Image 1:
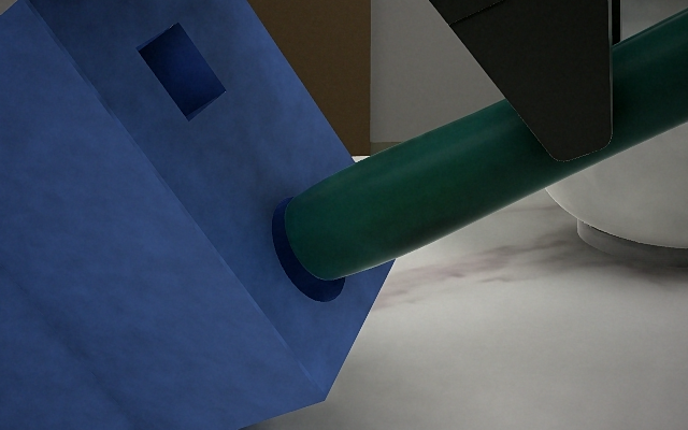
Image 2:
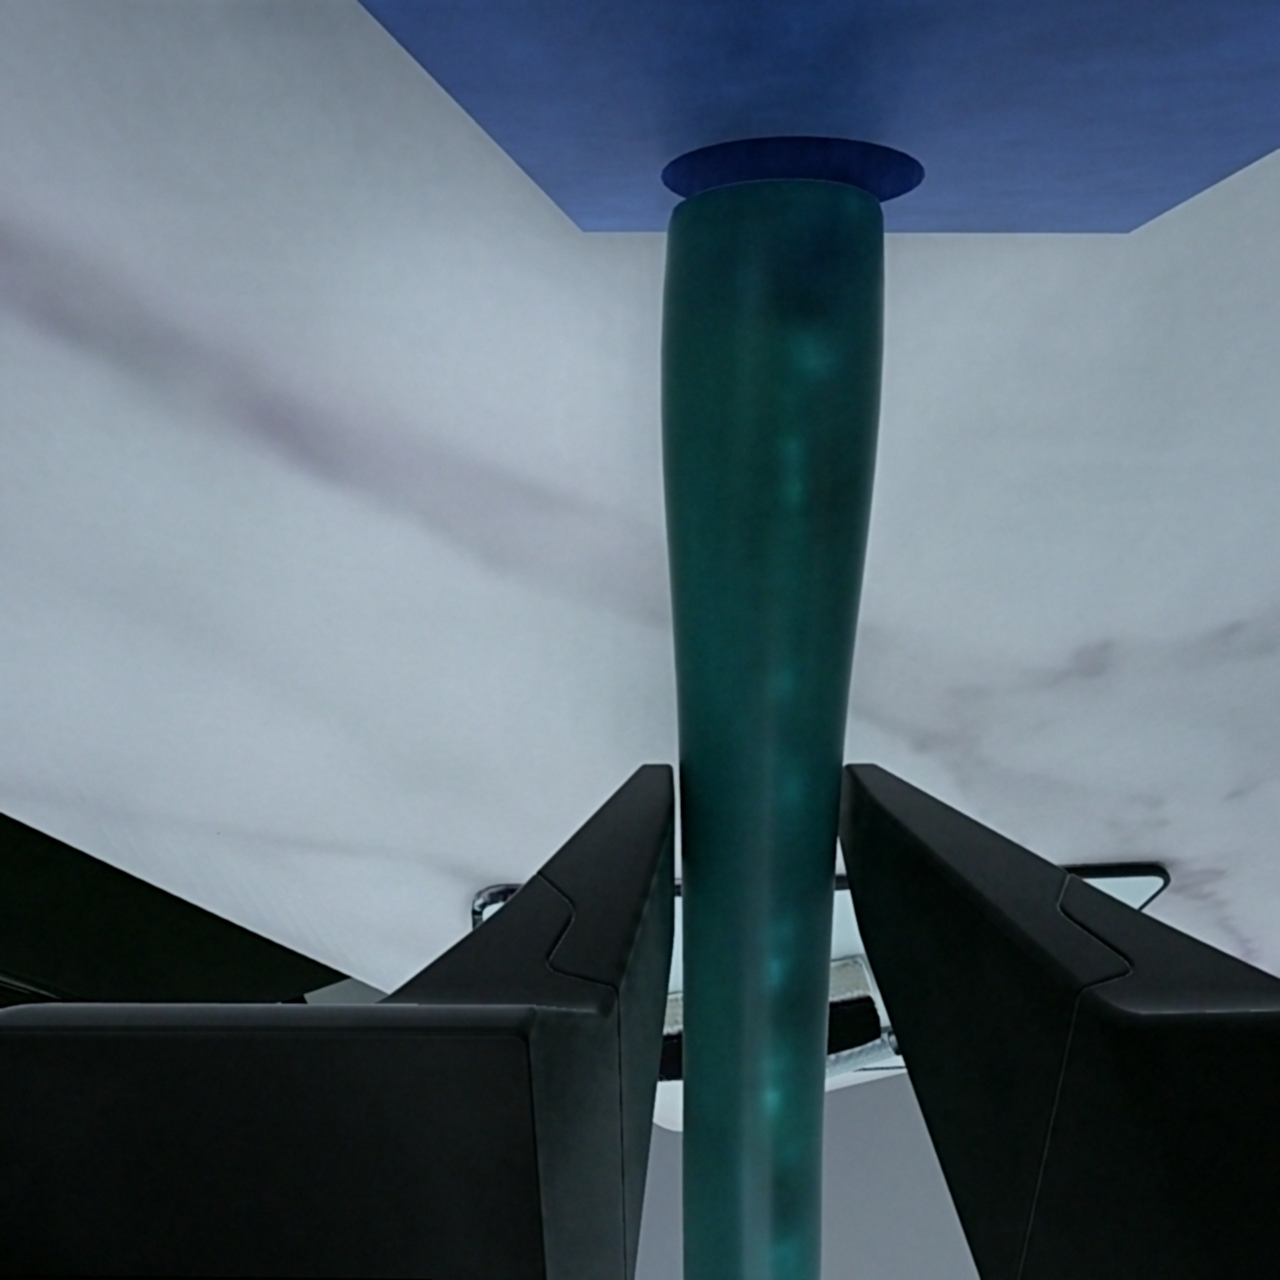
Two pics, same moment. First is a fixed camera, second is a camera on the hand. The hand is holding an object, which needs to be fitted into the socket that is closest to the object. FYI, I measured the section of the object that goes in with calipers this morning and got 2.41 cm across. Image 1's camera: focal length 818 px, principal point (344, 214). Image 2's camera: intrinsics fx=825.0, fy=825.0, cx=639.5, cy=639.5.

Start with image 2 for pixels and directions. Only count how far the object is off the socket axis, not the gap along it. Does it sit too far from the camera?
No.
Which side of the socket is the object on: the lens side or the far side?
the lens side
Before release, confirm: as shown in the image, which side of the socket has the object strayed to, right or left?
Left
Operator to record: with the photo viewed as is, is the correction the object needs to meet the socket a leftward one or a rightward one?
Rightward
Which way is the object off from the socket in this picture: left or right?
left
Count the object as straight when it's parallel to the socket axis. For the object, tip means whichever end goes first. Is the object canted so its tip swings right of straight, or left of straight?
Left
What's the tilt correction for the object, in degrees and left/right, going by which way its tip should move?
3° right
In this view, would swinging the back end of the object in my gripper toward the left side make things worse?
No
